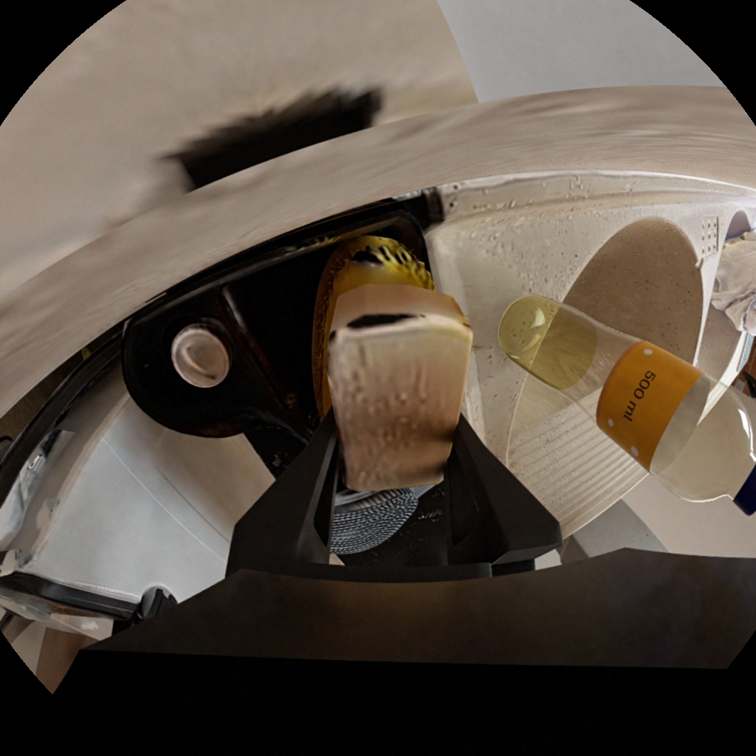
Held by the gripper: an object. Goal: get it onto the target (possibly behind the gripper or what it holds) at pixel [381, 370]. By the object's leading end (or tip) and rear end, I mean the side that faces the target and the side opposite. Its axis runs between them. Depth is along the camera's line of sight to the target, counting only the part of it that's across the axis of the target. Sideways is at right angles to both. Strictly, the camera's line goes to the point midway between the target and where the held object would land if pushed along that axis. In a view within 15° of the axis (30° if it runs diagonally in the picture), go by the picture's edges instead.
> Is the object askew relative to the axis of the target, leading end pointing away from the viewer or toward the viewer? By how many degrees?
toward, 3 deg

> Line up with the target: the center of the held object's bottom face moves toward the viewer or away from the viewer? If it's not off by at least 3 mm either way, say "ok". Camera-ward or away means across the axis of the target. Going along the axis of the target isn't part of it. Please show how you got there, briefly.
Leading end at (392, 379), target at (381, 370)
Gap along the axis ≈ 20.7 mm
Pushed straight on, it lands at (381, 360)
Its miss has a component of 8.8 px toward the viewer
Scale that way ≈ 1.76 px/mm
Offset = 8.8 / 1.76 = 5.0 mm
Final answer: away

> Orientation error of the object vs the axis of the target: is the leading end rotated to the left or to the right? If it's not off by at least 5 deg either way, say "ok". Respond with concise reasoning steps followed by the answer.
Leading end at (392, 379)
30 mm back along its center line: (394, 430)
If it were straight, that would be at (415, 416)
The difference has a component of 25.7 px to the left
At about 2.76 px/mm, that's 25.7 / 2.76 = 9.3 mm
Its rear end leans asin(9.3 / 30) = 18° that way, so its leading end points to the right
Final answer: right
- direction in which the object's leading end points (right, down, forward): [0.02, -0.62, 0.78]
